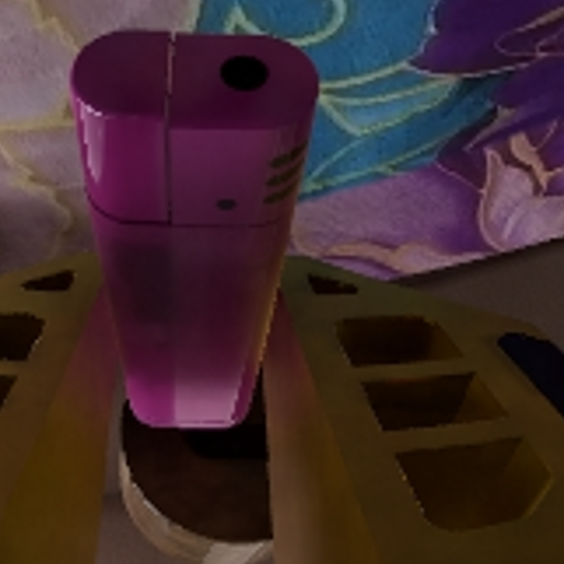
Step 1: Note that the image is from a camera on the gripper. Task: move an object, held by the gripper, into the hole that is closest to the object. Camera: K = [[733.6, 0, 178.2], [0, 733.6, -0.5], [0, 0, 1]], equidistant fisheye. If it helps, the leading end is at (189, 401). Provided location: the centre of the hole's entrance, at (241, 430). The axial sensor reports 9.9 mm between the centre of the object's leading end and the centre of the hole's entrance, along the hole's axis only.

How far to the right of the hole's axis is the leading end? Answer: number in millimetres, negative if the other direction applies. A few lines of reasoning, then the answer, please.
Leading end at (189, 401), hole at (241, 430)
Gap along the axis ≈ 9.9 mm
Pushed straight in, it lands at (186, 419)
Its miss has a component of 56.2 px to the left
Scale that way ≈ 5.62 px/mm
Offset = 56.2 / 5.62 = 10.0 mm
Answer: -10.0
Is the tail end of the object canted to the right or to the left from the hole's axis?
left
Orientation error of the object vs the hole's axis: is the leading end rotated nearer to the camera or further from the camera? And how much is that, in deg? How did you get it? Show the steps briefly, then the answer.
If it were straight, the object would be seen about 21° from end-on
It's seen about 18° from end-on
Its tail end leans 21 - 18 = 3° nearer to the camera, so its leading end points further from the camera
Answer: 3° further
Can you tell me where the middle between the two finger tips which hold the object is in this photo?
(191, 284)
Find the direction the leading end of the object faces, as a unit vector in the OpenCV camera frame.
[0.01, 0.76, 0.65]
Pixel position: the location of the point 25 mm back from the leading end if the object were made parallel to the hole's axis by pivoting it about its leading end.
(202, 340)
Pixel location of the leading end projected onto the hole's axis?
(249, 413)
